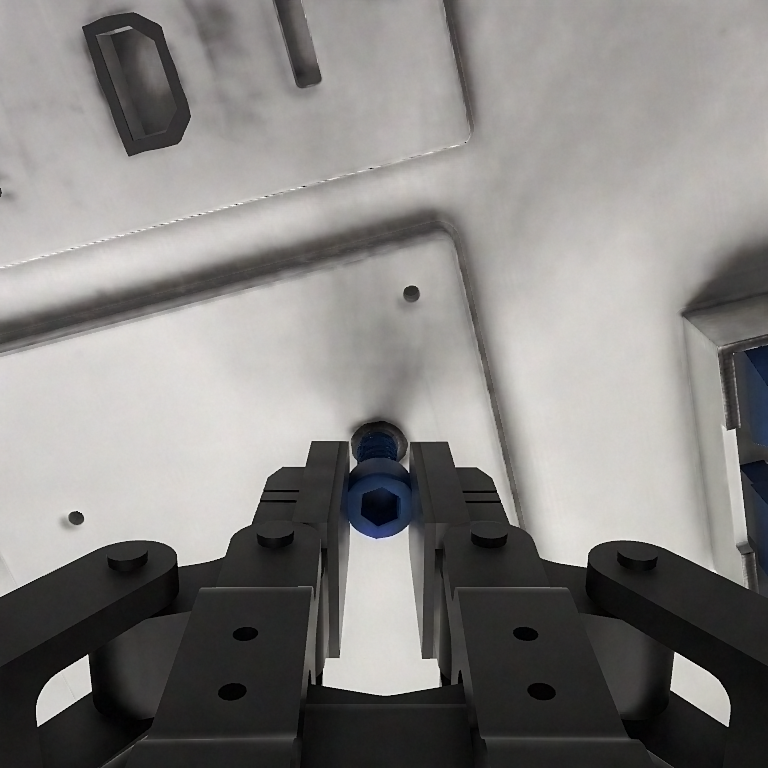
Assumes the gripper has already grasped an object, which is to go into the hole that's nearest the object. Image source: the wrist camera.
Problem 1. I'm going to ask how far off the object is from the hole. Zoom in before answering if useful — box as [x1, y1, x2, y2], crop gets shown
[290, 400, 460, 570]
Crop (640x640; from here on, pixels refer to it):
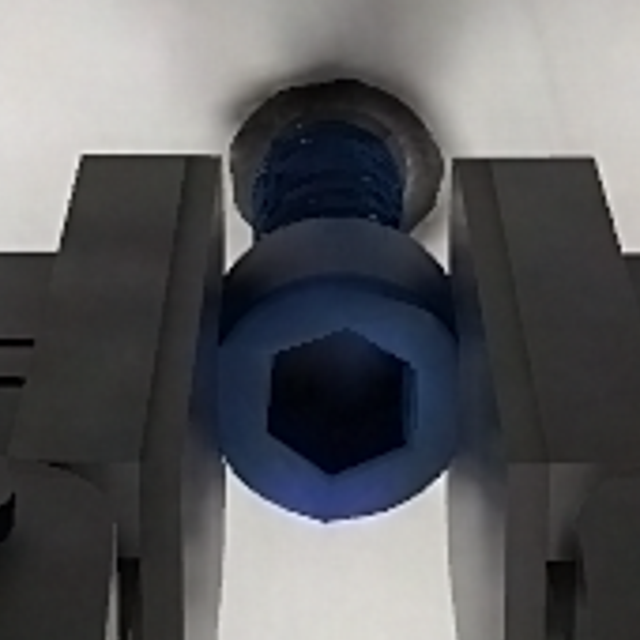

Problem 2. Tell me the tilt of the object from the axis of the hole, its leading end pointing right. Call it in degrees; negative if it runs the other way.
-0.4

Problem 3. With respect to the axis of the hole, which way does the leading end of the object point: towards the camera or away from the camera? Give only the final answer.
Away

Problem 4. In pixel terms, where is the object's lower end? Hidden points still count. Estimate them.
(328, 186)

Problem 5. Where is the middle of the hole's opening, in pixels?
(334, 173)

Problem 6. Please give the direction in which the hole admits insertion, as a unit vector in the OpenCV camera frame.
[-0.02, -0.38, 0.92]

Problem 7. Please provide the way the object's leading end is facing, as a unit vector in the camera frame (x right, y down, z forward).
[-0.03, -0.29, 0.96]

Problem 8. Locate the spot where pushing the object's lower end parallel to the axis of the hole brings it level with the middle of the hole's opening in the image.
(327, 177)

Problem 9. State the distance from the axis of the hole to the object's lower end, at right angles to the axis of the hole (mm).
0.5 mm
